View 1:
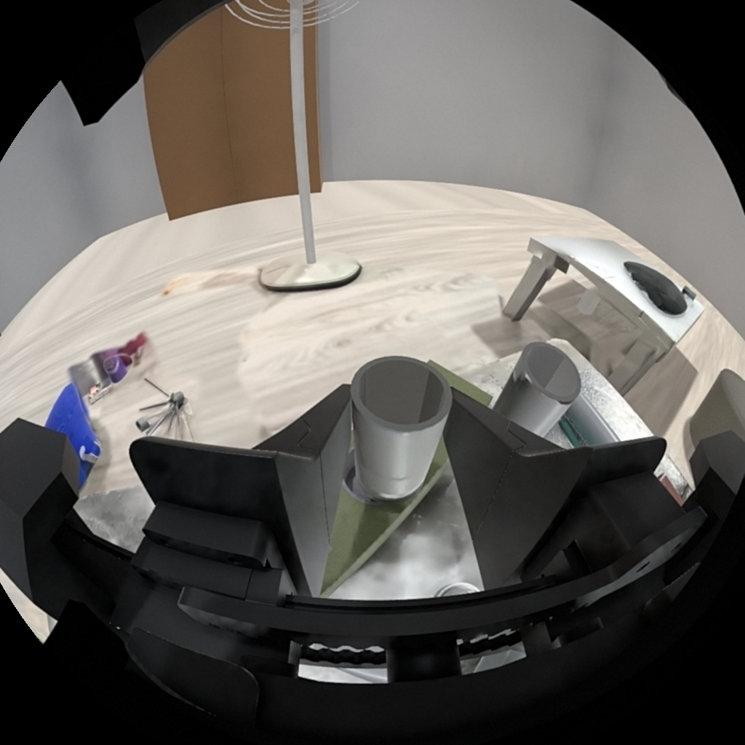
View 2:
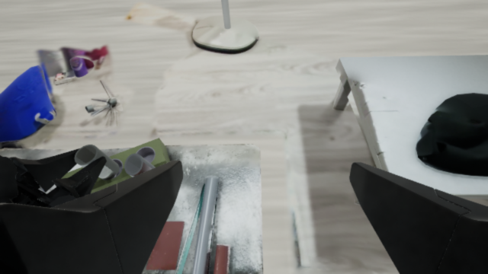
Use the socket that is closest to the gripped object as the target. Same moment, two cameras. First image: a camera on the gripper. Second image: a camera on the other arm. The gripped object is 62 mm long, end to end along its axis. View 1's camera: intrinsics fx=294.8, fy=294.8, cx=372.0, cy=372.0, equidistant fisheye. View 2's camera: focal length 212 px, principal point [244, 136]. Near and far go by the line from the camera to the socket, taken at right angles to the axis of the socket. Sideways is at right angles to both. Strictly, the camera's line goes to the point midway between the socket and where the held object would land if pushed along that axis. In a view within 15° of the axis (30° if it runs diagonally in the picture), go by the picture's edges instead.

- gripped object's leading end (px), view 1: [389, 473]
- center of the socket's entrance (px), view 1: [375, 471]
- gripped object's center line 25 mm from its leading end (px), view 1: [393, 447]
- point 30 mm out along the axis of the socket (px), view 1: [376, 444]
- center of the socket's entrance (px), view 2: [112, 168]
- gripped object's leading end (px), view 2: [109, 171]
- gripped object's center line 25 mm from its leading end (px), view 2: [101, 164]
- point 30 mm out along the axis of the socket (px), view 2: [101, 162]
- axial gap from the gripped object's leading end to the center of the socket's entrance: 10.4 mm
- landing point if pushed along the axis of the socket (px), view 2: [112, 173]
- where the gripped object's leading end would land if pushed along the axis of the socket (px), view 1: [388, 481]
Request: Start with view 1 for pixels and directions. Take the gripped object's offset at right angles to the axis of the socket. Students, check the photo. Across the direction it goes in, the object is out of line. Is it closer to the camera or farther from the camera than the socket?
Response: Closer
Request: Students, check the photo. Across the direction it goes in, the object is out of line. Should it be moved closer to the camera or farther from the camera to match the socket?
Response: Farther
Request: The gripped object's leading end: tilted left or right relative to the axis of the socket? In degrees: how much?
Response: 0°
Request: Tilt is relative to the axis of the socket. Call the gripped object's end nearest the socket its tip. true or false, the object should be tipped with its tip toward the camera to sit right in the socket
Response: false
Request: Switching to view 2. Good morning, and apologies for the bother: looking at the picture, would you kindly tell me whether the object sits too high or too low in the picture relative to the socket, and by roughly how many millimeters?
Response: Too low, by 5.3 mm
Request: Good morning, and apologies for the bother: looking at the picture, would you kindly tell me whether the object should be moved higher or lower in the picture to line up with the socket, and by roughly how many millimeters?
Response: Higher, by 5.3 mm
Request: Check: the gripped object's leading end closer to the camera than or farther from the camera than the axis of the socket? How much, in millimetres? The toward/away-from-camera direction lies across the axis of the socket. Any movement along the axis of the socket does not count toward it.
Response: 7.5 mm closer
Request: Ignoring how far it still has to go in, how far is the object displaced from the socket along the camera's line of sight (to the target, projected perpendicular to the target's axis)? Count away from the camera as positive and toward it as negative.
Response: -7.5 mm
